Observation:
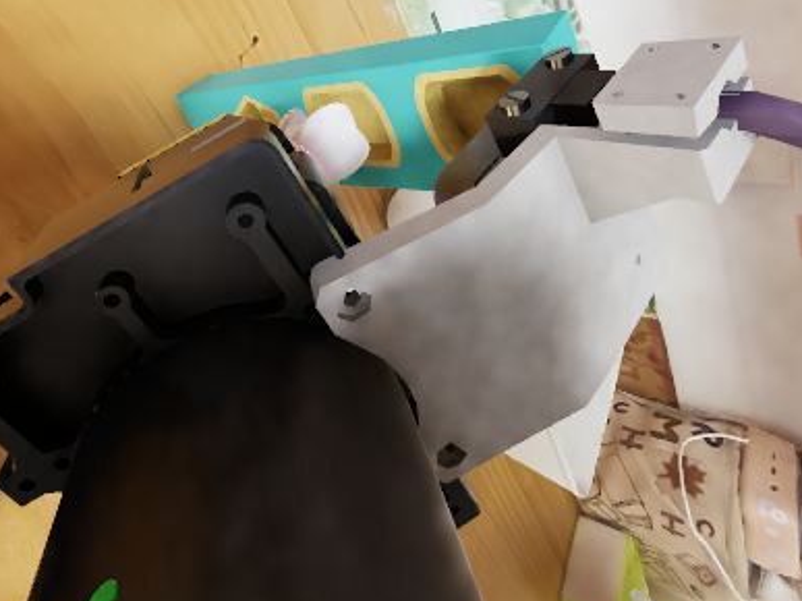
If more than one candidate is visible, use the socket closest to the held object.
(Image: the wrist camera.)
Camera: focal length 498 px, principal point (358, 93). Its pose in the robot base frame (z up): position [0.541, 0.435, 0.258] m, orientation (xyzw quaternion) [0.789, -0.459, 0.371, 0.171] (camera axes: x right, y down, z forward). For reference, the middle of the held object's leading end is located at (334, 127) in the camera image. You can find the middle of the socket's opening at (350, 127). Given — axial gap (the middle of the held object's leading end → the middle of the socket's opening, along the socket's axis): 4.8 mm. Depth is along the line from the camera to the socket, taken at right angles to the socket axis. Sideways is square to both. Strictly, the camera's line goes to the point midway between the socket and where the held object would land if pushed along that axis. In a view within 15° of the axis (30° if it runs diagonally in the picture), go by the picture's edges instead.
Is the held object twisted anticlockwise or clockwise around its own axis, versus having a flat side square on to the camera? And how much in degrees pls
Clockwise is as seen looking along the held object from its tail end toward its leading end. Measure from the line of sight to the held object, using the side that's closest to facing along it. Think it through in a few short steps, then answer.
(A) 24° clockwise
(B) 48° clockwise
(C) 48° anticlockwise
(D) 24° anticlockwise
Across its leading end, its midline runs from (320, 104) to (348, 150)
Square to the camera, that would run from (314, 107) to (354, 148)
So it's rolled about 24° clockwise
Answer: A
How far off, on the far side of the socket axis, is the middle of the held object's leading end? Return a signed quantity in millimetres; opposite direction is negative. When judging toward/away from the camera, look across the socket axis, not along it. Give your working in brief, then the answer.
Leading end at (334, 127), socket at (350, 127)
Gap along the axis ≈ 4.8 mm
Pushed straight in, it lands at (341, 121)
Its miss has a component of 2.6 px further from the camera
Scale that way ≈ 1.53 px/mm
Offset = 2.6 / 1.53 = 1.7 mm
Answer: 1.7
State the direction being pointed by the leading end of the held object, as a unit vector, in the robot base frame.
[0.90, -0.42, 0.07]
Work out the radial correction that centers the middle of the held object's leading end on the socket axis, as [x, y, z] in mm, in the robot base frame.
[-1.3, -2.5, 3.5]
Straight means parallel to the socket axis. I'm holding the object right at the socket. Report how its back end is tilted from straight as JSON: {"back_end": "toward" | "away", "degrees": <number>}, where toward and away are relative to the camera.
{"back_end": "away", "degrees": 5}
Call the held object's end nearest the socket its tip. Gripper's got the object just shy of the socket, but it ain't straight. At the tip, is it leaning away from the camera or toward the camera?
Toward
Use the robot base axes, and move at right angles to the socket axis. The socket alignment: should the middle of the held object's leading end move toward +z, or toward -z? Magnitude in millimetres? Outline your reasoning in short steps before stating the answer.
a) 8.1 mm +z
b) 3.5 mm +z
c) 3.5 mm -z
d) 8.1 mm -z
Move toward the bottom of the picture ≈ 4.1 mm, along [-0.41, -0.77, 0.48]
Move further from the camera ≈ -1.7 mm, along [-0.23, -0.42, -0.88]
z: 4.1 × 0.48 + -1.7 × -0.88 = 3.5 mm
Answer: b
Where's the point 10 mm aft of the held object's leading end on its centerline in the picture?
(318, 143)
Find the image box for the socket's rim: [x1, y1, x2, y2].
[310, 89, 391, 160]
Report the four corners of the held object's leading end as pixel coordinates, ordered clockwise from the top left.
(297, 108), (346, 100), (374, 149), (324, 151)
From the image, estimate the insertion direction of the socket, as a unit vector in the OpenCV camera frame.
[0.55, -0.50, 0.67]
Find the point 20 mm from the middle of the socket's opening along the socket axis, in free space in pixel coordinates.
(320, 155)
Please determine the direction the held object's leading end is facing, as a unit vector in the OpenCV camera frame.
[0.58, -0.55, 0.60]
